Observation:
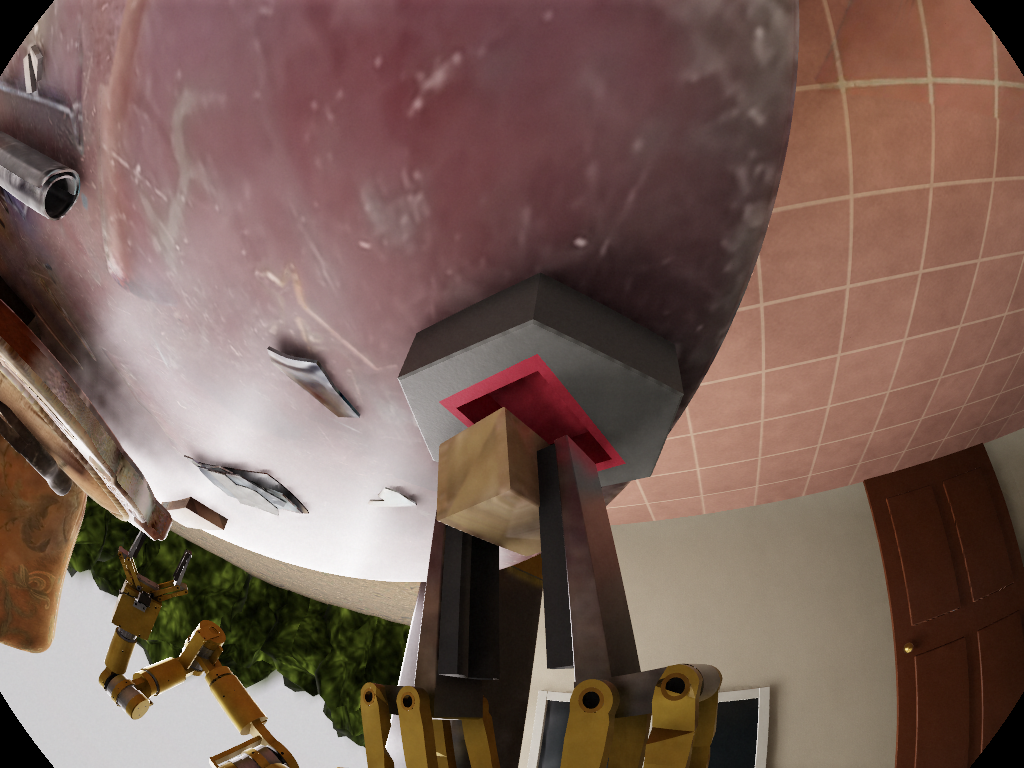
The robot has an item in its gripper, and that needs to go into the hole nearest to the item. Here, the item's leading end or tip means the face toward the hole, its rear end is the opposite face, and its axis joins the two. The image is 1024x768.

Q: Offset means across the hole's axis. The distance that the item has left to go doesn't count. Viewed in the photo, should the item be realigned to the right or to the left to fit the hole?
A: Right

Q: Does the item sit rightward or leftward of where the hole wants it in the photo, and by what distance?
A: Leftward, 7.8 mm

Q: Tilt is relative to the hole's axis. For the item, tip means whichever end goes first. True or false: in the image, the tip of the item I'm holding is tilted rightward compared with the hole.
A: False

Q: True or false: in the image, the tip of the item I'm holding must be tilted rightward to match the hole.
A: True

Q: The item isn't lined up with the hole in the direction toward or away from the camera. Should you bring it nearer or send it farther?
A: Nearer
